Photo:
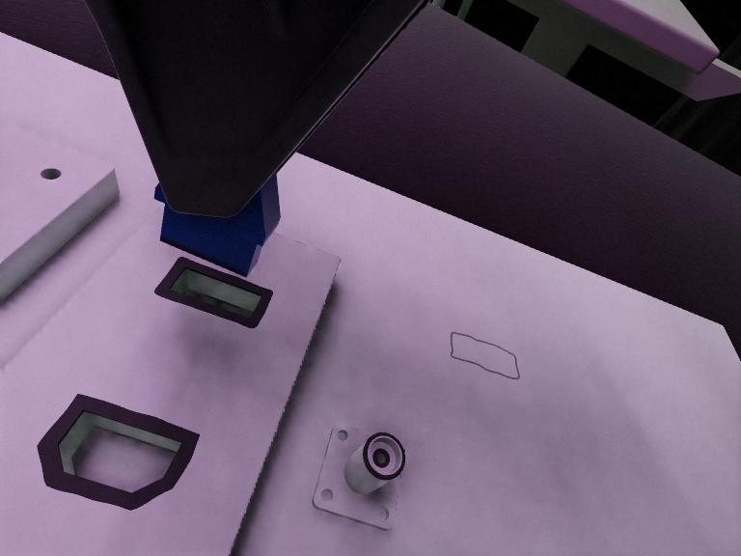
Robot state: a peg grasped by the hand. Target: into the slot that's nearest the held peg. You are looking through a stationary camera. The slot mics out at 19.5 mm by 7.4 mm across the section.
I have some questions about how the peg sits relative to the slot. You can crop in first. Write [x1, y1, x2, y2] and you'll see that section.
[100, 180, 280, 360]
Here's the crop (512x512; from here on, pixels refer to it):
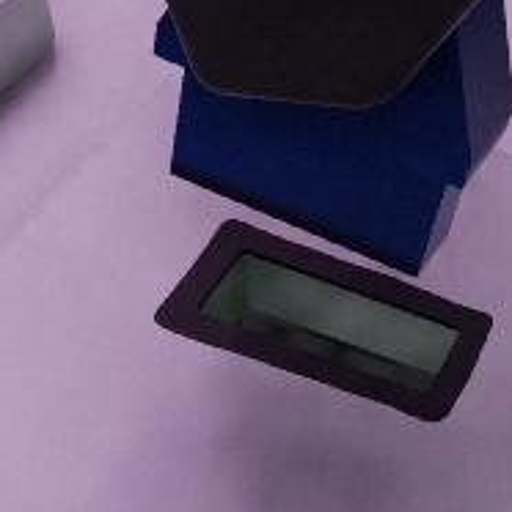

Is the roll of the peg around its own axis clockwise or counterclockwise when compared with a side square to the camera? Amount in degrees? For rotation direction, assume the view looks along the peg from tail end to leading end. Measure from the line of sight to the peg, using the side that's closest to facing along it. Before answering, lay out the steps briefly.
Across its leading end, its midline runs from (193, 153) to (432, 255)
Square to the camera, that would run from (177, 174) to (441, 233)
So it's rolled about 18° clockwise
Final answer: 18° clockwise

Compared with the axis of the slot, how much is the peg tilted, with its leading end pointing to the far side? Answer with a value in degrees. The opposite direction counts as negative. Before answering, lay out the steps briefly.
If it were straight, the peg would be seen about 40° from end-on
It's seen about 52° from end-on
Its tail end leans 52 - 40 = 12° to the far side, so its leading end points to the near side
Final answer: -12

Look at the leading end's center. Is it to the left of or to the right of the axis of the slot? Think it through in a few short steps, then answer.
Leading end at (314, 205), slot at (333, 319)
Gap along the axis ≈ 13.4 mm
Pushed straight in, it lands at (315, 309)
Its miss has a component of 17.8 px left
Scale that way ≈ 13.05 px/mm
Offset = 17.8 / 13.05 = 1.4 mm
Final answer: left

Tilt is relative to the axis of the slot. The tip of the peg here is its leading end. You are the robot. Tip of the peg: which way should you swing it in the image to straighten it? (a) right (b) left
a

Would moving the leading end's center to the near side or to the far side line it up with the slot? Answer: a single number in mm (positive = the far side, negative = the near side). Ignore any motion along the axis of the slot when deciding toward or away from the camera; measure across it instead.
-1.0

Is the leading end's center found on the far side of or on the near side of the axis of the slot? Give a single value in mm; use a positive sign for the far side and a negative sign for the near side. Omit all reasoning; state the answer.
+1.0

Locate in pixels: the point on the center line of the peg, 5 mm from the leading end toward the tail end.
(327, 151)

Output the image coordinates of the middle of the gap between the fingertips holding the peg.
(343, 61)

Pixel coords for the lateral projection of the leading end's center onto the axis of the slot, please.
(334, 215)

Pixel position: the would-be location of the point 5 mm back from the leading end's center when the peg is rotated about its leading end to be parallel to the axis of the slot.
(314, 159)

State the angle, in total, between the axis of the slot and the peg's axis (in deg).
15

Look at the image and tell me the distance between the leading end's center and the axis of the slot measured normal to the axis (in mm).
1.7
